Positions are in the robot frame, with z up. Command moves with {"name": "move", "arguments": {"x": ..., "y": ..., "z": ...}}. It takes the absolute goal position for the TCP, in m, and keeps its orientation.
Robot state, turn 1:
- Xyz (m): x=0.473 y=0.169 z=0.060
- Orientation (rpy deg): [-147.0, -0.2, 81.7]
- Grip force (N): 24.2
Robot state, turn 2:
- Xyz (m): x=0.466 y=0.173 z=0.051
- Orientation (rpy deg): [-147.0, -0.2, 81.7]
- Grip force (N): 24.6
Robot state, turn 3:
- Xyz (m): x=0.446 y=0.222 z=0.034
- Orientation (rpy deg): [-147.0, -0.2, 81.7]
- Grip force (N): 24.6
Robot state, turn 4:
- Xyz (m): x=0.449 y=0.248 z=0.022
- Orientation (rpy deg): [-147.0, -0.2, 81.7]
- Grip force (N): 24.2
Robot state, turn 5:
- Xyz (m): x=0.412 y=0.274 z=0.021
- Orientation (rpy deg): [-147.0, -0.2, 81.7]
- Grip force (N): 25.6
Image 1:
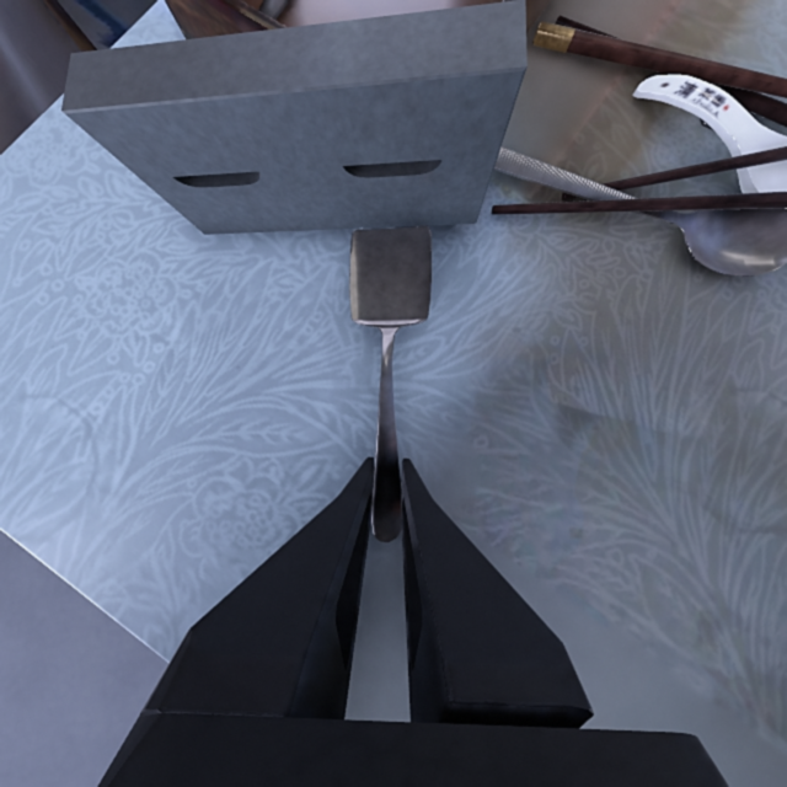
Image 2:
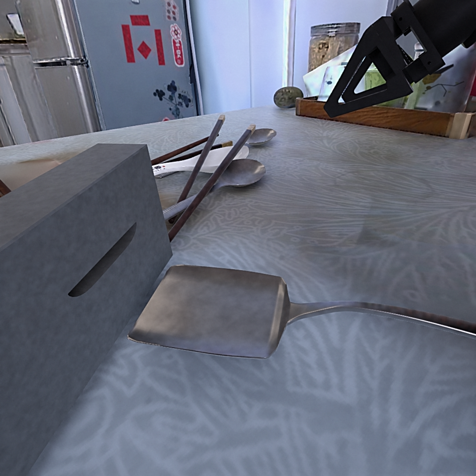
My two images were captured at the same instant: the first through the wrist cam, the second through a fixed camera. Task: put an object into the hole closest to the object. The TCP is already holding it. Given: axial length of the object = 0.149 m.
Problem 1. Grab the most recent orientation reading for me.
[-147.0, -0.2, 81.7]
